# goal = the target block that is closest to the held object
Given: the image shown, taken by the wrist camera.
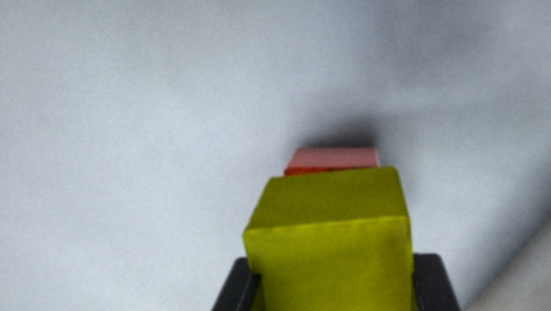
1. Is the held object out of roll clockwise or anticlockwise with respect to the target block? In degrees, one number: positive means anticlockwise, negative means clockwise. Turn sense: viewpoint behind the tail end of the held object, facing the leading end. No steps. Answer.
6
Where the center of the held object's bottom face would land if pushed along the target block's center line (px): [342, 191]
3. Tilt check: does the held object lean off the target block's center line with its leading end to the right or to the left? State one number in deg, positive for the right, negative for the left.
-1
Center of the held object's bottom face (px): [339, 228]
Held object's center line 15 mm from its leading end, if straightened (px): [336, 255]
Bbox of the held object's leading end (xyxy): [266, 164, 405, 284]
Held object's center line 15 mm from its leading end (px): [337, 260]
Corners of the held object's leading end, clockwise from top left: [266, 176], [397, 164], [405, 274], [288, 284]
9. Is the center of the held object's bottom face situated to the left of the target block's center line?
No
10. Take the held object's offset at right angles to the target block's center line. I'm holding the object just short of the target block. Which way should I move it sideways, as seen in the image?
Left.
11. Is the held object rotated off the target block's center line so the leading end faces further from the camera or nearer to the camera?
Nearer
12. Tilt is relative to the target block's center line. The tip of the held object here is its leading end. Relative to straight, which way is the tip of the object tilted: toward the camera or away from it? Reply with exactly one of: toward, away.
toward
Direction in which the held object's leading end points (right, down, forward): [0.00, -0.43, 0.90]
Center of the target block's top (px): [332, 214]
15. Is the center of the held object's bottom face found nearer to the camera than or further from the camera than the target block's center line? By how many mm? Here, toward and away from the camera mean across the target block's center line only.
7.5 mm nearer
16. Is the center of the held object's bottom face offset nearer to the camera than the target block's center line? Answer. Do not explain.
Yes
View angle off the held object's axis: 27 degrees
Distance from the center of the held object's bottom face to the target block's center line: 7.9 mm
